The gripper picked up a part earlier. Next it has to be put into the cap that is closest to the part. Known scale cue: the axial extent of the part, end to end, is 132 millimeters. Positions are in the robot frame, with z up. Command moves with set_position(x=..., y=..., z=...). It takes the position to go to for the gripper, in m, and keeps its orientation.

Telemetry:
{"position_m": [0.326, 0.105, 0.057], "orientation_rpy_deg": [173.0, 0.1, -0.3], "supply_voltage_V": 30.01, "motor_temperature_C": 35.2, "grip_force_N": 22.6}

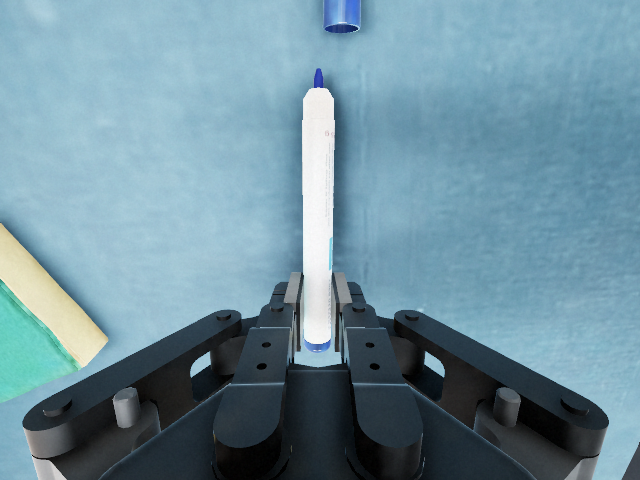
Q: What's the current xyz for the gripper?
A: [0.326, 0.105, 0.057]
